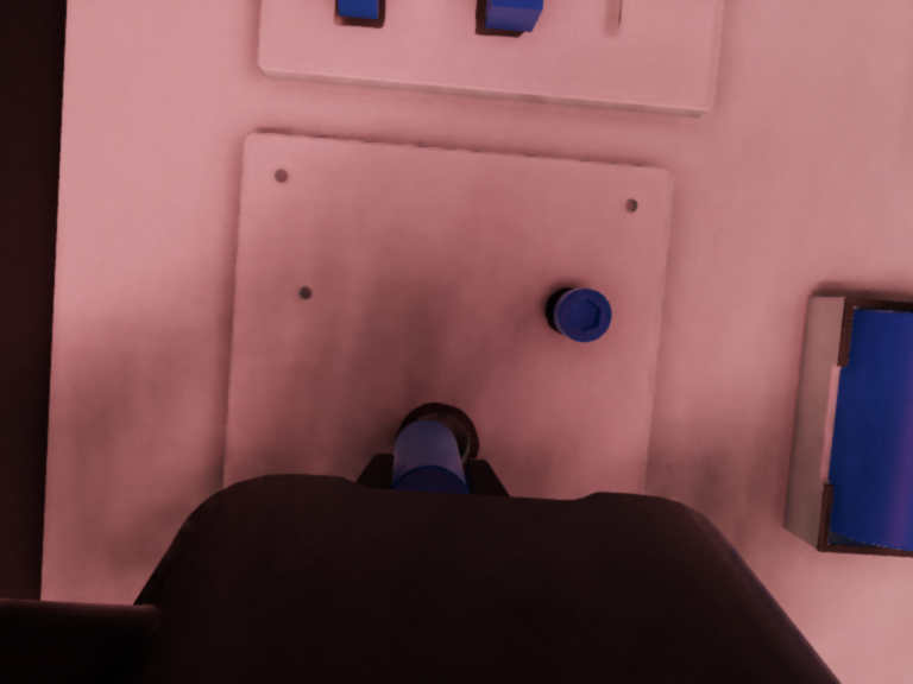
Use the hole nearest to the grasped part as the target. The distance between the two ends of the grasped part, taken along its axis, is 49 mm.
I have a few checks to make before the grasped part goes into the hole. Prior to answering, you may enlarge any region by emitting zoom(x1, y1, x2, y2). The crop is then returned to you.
zoom(340, 350, 520, 530)
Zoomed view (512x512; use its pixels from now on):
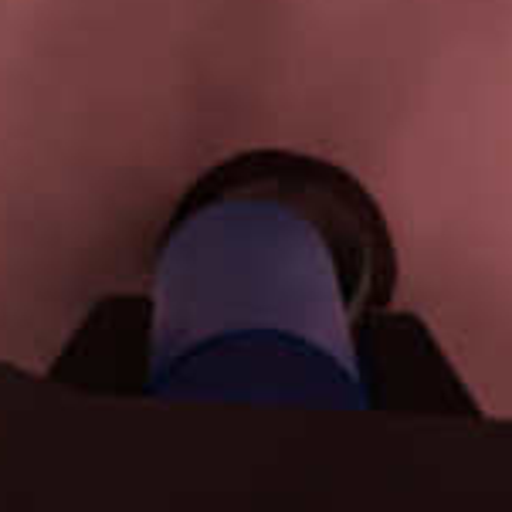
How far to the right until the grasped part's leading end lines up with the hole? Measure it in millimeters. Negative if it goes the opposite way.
3.1
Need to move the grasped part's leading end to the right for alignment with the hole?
yes
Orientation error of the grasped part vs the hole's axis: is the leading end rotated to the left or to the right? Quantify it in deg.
right, 0.3°
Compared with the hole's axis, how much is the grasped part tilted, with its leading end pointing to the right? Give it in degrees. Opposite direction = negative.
0.3
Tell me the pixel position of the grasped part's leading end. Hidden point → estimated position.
(245, 283)
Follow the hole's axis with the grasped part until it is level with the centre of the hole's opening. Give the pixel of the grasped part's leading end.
(244, 270)
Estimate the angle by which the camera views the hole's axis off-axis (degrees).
11.5°
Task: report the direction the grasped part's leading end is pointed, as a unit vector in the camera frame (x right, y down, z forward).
[-0.05, -0.09, 1.00]
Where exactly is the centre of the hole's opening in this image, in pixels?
(278, 270)
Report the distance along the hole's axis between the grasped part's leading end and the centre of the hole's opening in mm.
Can't tell exactly when looking along the axis: roughly 0 to 20 mm. A look from the side would help.
